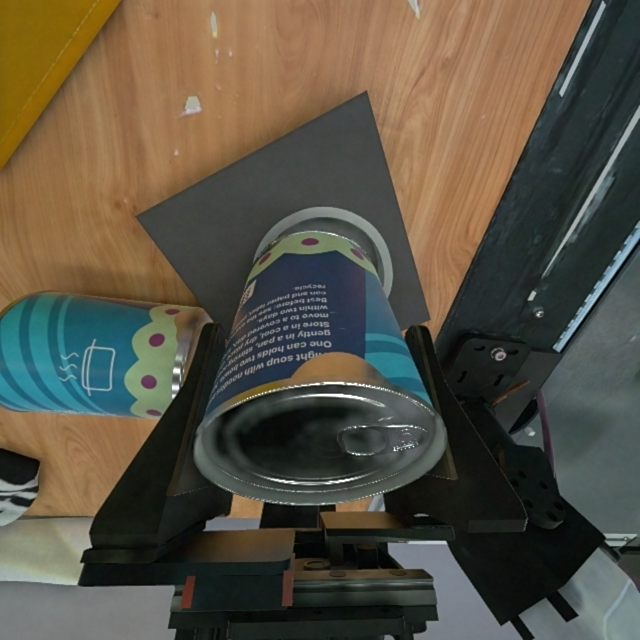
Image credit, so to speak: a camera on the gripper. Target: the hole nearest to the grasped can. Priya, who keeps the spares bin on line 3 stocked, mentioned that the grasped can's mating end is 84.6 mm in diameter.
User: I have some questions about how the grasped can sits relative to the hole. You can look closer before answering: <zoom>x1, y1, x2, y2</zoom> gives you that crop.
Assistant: <zoom>130, 180, 480, 530</zoom>
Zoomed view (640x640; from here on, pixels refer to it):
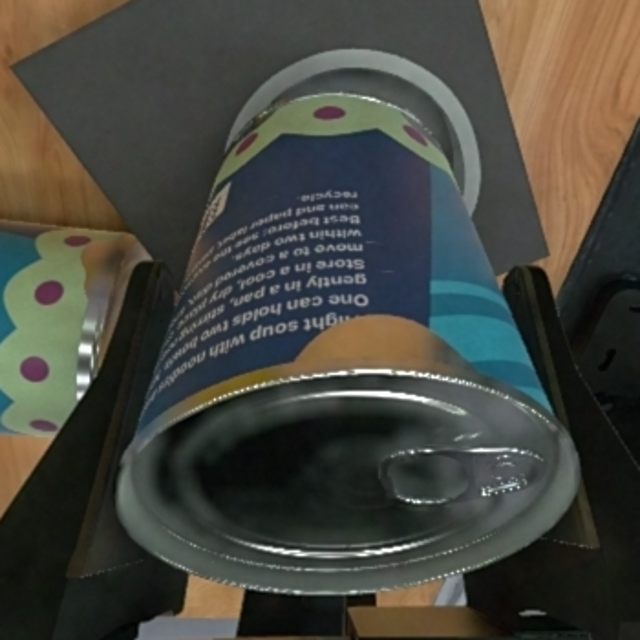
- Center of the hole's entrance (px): (353, 187)
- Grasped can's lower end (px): (335, 200)
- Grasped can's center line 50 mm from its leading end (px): (340, 294)
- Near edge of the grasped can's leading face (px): (317, 87)
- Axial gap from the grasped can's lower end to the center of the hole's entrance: 0.0086 m
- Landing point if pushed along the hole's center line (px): (334, 192)
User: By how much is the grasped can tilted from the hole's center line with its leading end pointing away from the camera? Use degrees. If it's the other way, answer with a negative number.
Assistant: -10
